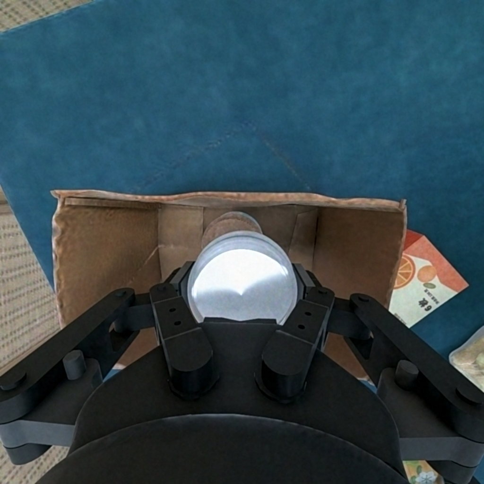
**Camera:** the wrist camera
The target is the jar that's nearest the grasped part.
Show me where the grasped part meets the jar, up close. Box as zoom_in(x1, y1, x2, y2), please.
zoom_in(150, 200, 320, 370)
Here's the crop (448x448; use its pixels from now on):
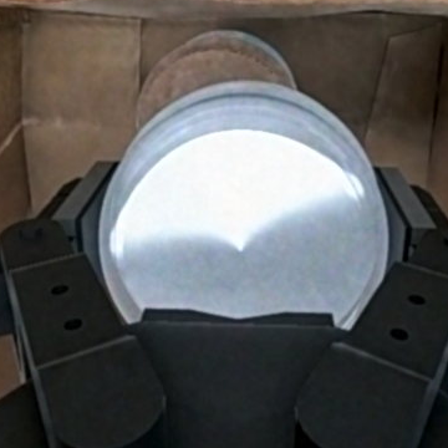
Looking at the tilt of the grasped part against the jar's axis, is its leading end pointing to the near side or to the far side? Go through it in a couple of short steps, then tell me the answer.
If it were straight, the grasped part would be seen about 22° from end-on
It's seen about 15° from end-on
Its back end leans 22 - 15 = 7° to the near side, so its leading end points to the far side
Answer: far side
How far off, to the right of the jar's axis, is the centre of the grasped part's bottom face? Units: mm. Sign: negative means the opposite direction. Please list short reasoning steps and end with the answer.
Leading end at (246, 204), jar at (216, 130)
Gap along the axis ≈ 57.4 mm
Pushed straight on, it lands at (250, 148)
Its miss has a component of 37.0 px right
Scale that way ≈ 2.58 px/mm
Offset = 37.0 / 2.58 = 14.3 mm
Answer: 14.3
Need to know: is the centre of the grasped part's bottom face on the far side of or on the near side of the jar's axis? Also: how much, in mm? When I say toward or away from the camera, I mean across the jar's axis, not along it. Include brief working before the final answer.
Leading end at (246, 204), jar at (216, 130)
Gap along the axis ≈ 57.4 mm
Pushed straight on, it lands at (250, 148)
Its miss has a component of 11.8 px to the far side
Scale that way ≈ 2.49 px/mm
Offset = 11.8 / 2.49 = 4.7 mm
Answer: far side, 4.7 mm
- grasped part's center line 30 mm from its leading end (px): (242, 239)
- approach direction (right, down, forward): [0.04, -0.21, 0.98]
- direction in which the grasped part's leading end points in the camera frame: [0.03, -0.09, 0.99]
